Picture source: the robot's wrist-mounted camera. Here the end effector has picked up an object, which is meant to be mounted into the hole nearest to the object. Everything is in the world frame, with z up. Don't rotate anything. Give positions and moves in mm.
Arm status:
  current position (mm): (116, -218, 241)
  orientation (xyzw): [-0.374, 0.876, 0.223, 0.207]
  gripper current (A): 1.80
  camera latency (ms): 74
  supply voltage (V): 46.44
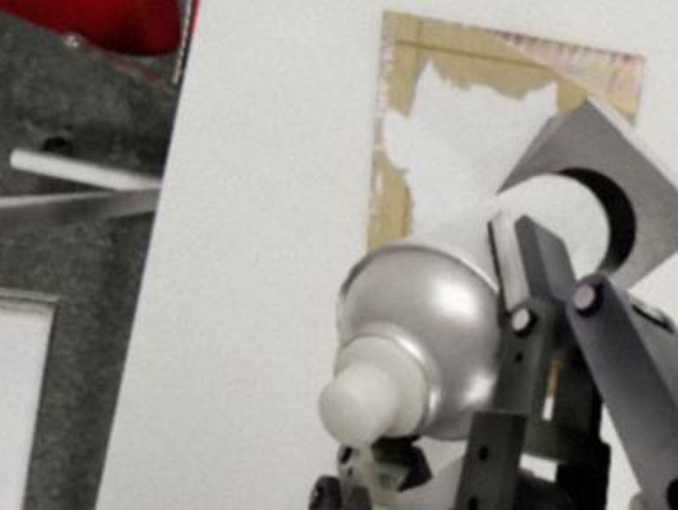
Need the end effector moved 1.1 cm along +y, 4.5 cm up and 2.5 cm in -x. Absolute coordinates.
(91, -207, 286)
